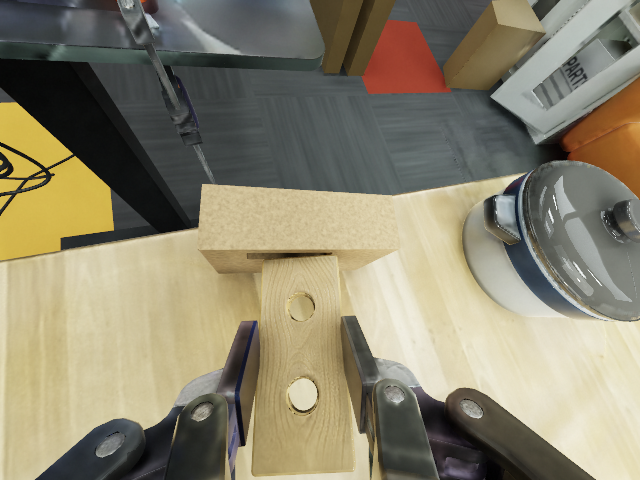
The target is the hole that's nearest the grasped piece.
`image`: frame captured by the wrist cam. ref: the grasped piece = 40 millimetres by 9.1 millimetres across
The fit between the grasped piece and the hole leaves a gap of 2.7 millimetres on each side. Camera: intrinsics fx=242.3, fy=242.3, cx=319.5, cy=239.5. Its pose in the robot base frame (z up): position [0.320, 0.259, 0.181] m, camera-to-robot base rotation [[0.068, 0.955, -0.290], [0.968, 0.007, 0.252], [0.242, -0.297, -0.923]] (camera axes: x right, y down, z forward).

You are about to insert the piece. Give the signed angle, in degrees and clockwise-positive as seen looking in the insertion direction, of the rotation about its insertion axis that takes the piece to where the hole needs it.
+16°

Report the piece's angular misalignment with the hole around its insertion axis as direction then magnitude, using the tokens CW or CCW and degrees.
CCW 16

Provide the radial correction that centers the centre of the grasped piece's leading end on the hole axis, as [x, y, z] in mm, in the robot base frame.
[0.0, -5.5, -1.1]

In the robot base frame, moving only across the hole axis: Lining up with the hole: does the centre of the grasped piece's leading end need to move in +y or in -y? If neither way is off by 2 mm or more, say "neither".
-y

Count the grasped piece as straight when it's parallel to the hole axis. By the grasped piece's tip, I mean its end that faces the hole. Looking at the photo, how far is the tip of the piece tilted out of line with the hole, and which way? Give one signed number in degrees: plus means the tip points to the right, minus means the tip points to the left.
2°

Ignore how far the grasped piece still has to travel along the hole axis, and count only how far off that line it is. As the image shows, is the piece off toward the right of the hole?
Yes

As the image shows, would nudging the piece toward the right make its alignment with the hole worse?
Yes

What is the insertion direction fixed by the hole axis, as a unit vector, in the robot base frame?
[-1.00, 0.00, 0.00]

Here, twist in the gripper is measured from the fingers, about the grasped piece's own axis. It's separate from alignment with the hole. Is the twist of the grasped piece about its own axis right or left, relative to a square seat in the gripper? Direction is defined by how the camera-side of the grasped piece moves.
Left

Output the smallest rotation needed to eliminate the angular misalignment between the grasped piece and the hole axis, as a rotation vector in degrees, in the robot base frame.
[0, 8, 3]

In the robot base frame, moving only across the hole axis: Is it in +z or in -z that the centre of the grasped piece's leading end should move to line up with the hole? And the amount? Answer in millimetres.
1.1 mm -z

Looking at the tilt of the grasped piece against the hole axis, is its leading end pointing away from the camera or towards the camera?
Away

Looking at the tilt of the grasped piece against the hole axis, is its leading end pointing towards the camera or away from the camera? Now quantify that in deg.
9° away

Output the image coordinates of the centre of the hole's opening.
[290, 255]

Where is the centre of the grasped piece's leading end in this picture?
[300, 259]

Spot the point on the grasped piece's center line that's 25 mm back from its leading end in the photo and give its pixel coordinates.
[301, 305]

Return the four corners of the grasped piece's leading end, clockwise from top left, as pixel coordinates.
[262, 258], [337, 253], [336, 259], [266, 264]

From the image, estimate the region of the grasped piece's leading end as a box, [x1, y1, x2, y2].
[262, 253, 337, 264]

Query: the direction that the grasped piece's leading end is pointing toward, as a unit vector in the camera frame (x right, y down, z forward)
[-0.05, -0.90, 0.43]

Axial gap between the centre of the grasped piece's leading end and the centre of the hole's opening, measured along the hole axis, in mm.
2.1 mm

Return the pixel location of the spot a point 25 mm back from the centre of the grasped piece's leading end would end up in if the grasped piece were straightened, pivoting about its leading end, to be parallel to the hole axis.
[302, 306]

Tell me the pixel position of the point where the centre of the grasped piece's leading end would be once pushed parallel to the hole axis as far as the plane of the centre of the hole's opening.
[300, 255]
